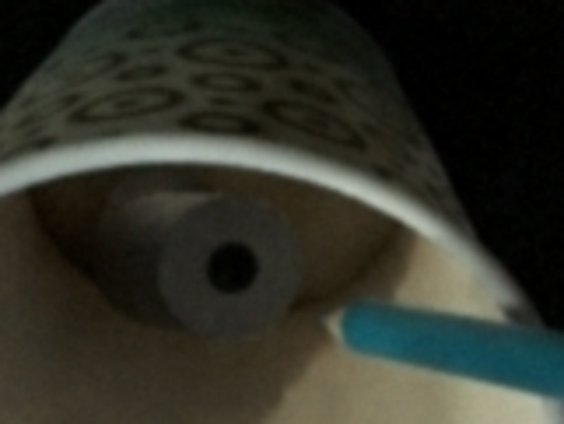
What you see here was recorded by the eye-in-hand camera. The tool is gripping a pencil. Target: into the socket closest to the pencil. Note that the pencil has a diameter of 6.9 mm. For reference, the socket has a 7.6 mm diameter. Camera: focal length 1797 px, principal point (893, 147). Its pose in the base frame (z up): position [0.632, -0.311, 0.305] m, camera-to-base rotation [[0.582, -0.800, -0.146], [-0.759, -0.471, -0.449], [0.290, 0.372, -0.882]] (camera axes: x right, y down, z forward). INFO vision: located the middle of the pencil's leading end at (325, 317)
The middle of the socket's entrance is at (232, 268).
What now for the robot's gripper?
Shift the pencil 5 mm toward the top of the picture and 2 mm toward the viewer. Then slide it straight in.
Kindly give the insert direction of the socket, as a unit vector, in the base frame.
[-0.49, 0.12, -0.86]
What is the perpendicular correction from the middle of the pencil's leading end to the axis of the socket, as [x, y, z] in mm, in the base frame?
[3.8, 3.4, -1.7]
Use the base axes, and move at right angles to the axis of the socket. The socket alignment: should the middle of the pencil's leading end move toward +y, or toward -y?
+y
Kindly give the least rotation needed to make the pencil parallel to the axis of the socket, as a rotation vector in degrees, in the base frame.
[0, 1, 0]
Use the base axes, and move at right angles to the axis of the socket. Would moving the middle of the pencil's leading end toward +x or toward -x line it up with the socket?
+x
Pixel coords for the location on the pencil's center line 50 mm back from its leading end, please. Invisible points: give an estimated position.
(492, 352)
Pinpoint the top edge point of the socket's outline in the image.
(237, 242)
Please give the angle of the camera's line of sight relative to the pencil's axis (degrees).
21°
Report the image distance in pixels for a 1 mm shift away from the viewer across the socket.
6.9
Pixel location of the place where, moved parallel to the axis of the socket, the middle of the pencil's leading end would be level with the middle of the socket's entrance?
(239, 303)
